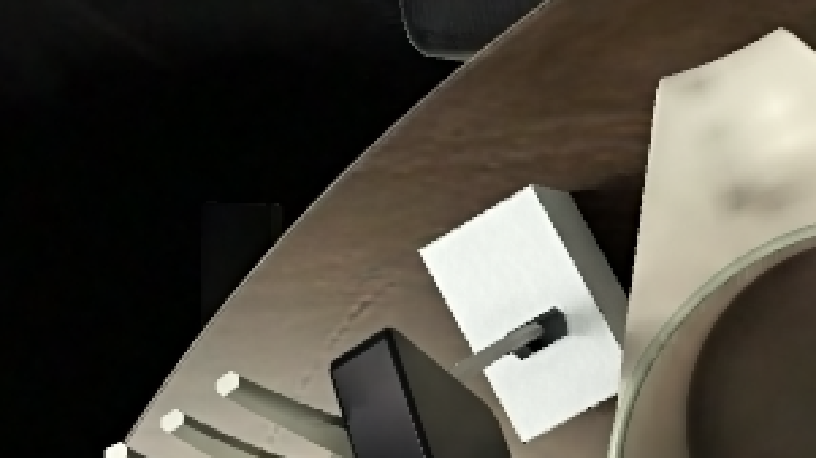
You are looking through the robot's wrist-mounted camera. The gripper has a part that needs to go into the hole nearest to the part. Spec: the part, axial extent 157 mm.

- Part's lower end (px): (521, 339)
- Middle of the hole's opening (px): (537, 333)
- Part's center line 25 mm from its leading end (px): (496, 354)
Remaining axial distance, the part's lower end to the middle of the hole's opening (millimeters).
Hard to tell from nearly end-on: probably 0 to 25 mm. A side view would settle it.
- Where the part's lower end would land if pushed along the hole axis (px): (524, 338)
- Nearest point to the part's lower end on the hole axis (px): (534, 334)
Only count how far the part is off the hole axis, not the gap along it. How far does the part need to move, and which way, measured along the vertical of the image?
0.9 mm toward the top
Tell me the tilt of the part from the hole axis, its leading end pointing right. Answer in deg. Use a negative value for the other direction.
-2
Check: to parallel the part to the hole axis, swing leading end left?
No
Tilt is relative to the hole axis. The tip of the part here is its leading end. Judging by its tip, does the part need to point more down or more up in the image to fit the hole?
down
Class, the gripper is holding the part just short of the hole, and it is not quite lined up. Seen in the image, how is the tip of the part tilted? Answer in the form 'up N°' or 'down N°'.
up 3°
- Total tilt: 4 deg
